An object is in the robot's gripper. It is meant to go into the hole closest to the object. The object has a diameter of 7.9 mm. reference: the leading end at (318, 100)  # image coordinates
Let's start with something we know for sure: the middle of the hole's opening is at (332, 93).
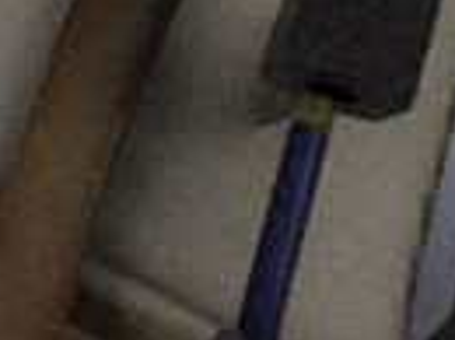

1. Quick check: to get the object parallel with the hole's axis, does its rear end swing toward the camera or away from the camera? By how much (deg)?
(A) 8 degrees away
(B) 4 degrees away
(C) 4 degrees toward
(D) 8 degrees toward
A
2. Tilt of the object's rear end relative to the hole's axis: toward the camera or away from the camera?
toward
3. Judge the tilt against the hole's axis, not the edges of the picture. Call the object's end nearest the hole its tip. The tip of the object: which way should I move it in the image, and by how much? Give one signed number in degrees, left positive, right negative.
-2°
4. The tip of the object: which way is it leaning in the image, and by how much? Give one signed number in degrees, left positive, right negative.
2°
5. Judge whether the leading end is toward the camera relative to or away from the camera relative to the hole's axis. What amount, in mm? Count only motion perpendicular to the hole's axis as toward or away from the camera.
Can't tell exactly from this view: somewhere between 3.0 mm toward and 7.0 mm away. A closer look or another angle would help.
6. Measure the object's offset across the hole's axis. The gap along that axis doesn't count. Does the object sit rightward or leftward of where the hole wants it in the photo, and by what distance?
Leftward, 2.2 mm
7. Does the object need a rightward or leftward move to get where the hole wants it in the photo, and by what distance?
Rightward, 2.2 mm
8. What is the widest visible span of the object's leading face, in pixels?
41 px
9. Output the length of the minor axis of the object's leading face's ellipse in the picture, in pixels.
17 px
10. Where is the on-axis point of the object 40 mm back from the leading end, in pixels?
(265, 298)
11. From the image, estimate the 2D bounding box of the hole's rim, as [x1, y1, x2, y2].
[306, 81, 358, 103]
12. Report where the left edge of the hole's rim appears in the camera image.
(306, 85)
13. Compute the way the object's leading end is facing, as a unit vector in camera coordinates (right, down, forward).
[0.23, -0.94, 0.25]
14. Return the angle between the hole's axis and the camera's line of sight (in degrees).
73 degrees
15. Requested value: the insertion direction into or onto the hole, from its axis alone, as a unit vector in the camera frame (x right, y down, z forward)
[0.28, -0.95, 0.12]
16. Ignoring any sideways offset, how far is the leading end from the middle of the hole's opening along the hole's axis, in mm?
1.6 mm
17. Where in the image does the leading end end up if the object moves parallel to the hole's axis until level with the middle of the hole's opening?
(320, 93)
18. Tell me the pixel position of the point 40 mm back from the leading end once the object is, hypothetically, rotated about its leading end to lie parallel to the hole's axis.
(258, 299)
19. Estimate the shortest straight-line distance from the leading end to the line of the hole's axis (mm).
3.4 mm
